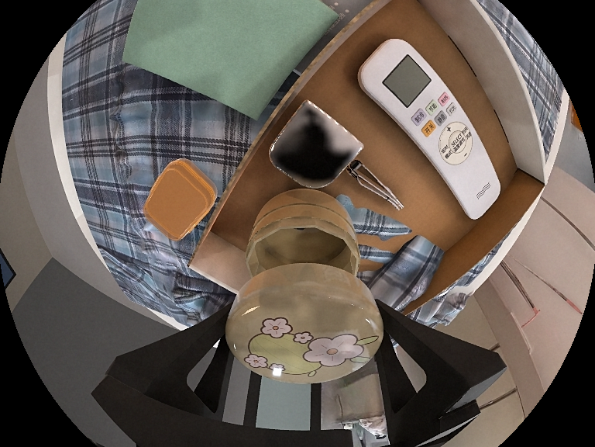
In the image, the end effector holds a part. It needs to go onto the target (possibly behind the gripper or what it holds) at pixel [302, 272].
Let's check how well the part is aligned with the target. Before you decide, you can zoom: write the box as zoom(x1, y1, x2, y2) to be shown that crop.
zoom(210, 120, 440, 350)
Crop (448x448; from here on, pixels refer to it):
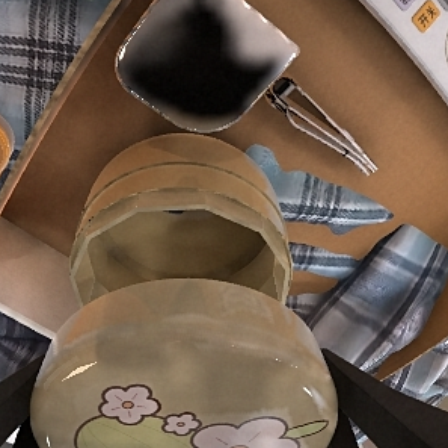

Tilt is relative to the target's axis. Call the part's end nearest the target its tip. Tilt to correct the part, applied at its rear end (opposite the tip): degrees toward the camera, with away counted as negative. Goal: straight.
-14°

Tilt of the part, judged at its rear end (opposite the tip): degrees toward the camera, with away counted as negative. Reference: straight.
14°

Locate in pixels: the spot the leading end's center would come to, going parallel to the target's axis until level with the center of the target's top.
(185, 307)

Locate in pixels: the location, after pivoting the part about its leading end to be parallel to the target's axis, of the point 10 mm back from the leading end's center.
(182, 430)

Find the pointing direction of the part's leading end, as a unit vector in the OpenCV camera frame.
[0.02, -0.35, 0.94]

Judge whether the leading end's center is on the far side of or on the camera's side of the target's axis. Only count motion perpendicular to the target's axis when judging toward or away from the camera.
Far side

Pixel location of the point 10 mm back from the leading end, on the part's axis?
(184, 425)

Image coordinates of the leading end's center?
(183, 396)

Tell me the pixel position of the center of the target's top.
(180, 296)

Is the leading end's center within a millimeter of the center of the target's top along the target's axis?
No
